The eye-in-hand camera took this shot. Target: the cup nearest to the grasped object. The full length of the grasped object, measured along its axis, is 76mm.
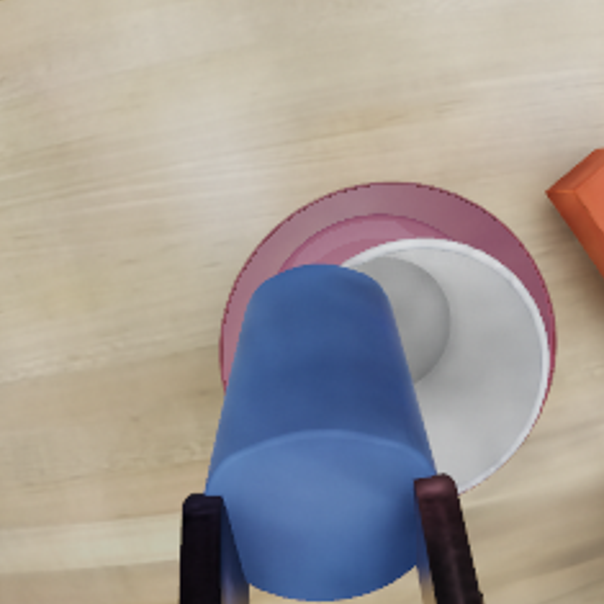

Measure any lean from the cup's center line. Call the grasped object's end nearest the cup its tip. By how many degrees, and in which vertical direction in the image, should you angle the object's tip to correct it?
14.3° down
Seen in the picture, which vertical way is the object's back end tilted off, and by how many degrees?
Down, 14.3°
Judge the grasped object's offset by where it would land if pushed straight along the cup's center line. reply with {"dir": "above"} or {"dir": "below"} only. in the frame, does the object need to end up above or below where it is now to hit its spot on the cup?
{"dir": "below"}
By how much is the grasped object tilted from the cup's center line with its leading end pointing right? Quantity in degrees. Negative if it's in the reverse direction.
-0.4
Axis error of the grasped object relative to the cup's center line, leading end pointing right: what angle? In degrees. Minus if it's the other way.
-0.4
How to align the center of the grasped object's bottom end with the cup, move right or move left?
right
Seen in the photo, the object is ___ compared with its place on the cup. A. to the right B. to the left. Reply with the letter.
B
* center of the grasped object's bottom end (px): [319, 329]
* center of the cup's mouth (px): [414, 381]
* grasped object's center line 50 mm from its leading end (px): [326, 437]
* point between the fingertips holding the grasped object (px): [322, 503]
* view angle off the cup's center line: 17.7°
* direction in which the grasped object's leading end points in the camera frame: [-0.07, -0.33, 0.94]
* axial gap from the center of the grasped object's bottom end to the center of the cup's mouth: 6.4 mm
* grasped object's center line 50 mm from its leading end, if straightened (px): [324, 379]
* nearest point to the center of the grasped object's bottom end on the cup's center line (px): [418, 387]
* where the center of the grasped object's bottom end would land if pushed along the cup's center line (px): [318, 325]
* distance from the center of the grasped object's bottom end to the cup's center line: 31.2 mm
